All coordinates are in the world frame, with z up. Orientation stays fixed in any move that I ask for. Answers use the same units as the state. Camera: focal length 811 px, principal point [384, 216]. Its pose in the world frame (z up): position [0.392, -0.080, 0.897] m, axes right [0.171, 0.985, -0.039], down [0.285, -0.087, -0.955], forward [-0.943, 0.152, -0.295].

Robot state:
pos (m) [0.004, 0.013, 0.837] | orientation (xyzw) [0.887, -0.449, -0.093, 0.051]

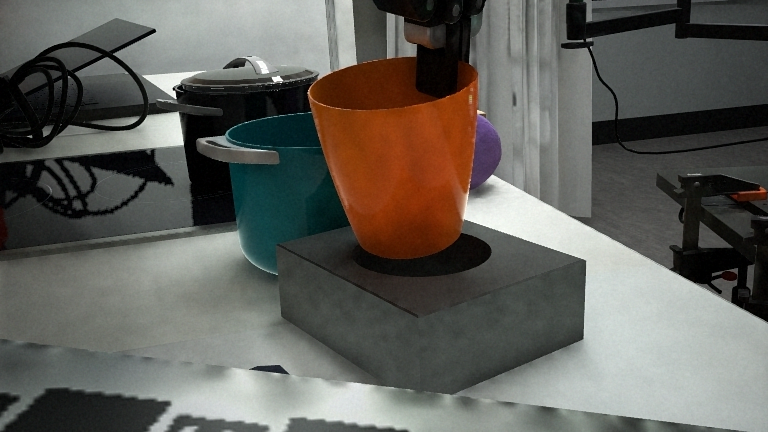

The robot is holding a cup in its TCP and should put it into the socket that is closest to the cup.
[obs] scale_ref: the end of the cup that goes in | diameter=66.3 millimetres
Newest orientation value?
[0.887, -0.449, -0.093, 0.051]
